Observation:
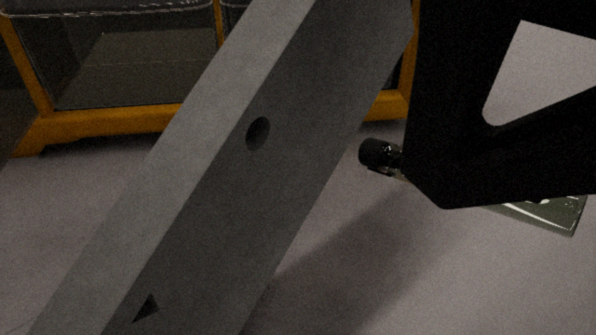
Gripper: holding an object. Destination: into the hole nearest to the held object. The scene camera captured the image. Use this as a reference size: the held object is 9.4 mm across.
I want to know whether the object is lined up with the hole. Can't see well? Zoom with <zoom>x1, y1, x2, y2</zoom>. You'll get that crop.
<zoom>190, 0, 470, 280</zoom>
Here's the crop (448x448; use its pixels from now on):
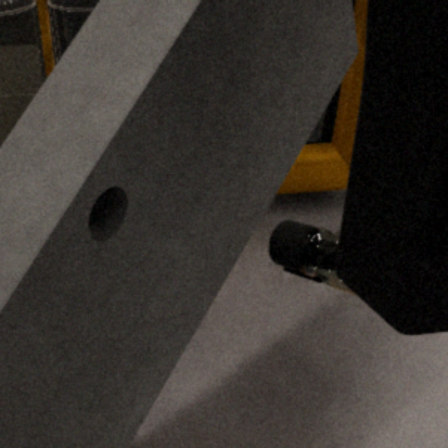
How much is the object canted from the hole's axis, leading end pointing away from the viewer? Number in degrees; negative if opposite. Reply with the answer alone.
8.2
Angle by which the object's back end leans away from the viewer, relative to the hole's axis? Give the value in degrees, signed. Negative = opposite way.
-8.2
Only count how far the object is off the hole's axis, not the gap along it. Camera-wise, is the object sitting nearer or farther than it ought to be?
farther
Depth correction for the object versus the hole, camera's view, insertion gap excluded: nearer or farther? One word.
nearer
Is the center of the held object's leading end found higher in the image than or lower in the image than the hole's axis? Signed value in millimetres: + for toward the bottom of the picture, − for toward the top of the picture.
-8.1
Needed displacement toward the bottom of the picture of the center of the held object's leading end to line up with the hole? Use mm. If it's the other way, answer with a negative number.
8.1
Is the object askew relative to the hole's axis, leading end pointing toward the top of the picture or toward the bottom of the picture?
down
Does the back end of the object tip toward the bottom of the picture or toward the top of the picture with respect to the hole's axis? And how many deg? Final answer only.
4.7° up
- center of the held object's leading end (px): (279, 240)
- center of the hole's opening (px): (108, 214)
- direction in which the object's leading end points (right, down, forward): [-0.75, -0.29, 0.59]
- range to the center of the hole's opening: 12.4 cm
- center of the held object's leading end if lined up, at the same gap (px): (252, 281)
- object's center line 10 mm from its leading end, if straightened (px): (332, 263)
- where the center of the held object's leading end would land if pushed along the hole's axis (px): (135, 180)
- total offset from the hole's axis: 8.9 mm
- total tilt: 9.4°
